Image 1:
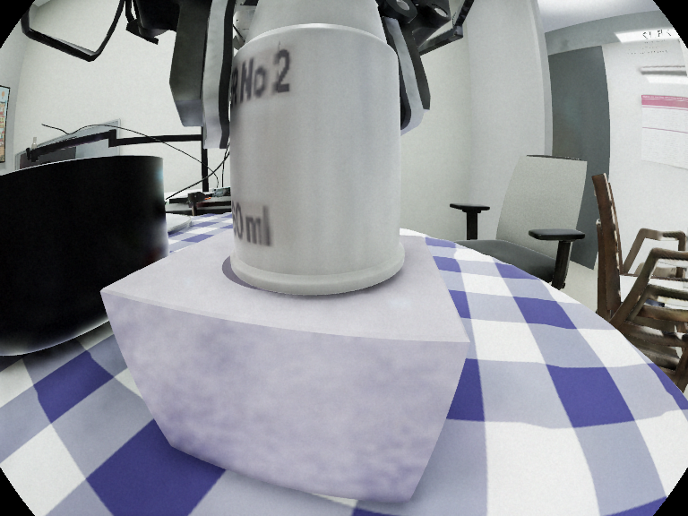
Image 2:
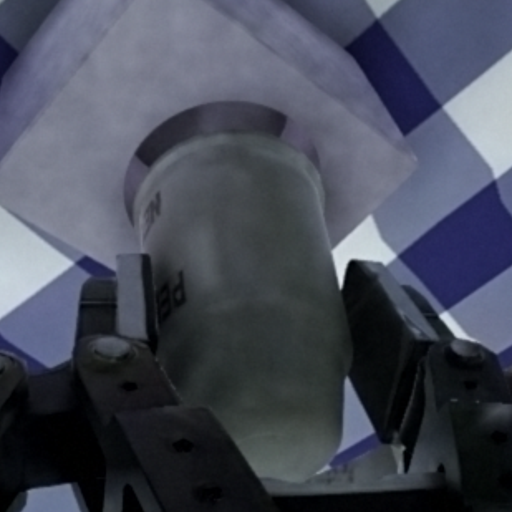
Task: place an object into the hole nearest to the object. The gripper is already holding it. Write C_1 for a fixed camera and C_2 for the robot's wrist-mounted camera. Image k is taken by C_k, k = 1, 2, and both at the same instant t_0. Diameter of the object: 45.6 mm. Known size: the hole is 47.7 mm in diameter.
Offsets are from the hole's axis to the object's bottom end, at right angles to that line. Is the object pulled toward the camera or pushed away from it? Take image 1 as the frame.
pulled
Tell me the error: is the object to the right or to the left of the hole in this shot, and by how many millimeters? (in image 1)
To the right, 3 millimeters
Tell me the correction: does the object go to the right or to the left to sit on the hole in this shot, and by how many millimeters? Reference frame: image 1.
To the left, 3 millimeters
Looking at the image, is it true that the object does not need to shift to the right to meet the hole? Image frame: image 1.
Yes
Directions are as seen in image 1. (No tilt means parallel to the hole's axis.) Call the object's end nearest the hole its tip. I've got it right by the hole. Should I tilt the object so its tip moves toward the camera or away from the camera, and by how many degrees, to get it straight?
Tip toward the camera, 3°
